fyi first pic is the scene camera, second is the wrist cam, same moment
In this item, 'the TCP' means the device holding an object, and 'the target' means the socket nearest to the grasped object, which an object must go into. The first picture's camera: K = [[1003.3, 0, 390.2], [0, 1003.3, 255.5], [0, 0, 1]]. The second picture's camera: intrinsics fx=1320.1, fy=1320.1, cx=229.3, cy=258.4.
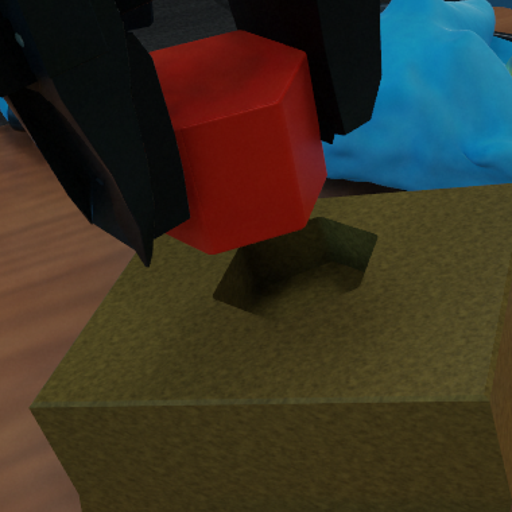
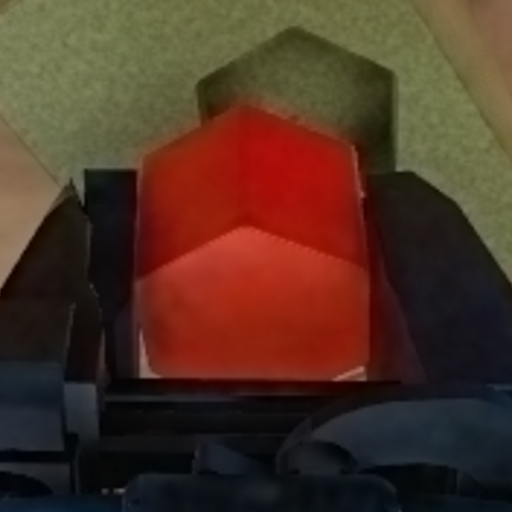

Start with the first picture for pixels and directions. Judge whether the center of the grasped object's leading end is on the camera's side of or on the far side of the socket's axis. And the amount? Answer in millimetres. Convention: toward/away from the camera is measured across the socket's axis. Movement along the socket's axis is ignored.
Camera's side, 3.8 mm
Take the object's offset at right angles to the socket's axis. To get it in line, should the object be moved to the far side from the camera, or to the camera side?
To the far side from the camera, 3.8 mm.
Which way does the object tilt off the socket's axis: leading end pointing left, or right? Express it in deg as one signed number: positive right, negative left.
-5
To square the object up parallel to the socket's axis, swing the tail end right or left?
Left
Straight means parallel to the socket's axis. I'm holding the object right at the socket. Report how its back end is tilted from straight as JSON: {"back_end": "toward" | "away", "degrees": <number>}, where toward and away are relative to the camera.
{"back_end": "toward", "degrees": 6}
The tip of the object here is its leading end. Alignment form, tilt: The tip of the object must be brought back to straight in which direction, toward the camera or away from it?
The tip must be brought back 6° toward the camera.
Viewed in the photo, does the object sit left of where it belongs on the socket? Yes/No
Yes
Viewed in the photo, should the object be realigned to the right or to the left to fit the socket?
Right
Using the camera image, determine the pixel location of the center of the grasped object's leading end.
(239, 199)
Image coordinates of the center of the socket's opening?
(295, 265)
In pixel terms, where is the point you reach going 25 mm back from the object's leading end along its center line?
(210, 82)
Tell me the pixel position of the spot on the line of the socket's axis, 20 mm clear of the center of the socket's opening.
(267, 182)
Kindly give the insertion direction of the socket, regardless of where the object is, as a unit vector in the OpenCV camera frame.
[0.22, 0.81, 0.55]
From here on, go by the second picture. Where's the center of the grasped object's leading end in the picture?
(251, 197)
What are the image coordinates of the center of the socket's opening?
(298, 128)
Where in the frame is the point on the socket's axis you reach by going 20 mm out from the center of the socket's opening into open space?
(300, 194)
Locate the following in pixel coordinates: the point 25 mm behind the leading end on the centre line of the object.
(253, 317)
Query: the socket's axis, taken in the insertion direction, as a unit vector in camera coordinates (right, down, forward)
[0.03, -0.57, 0.82]
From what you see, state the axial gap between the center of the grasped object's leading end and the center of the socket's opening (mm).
20.6 mm
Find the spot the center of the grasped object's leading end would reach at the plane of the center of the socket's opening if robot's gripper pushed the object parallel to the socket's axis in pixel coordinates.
(253, 129)
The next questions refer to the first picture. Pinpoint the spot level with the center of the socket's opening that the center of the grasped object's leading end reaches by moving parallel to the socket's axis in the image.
(270, 285)
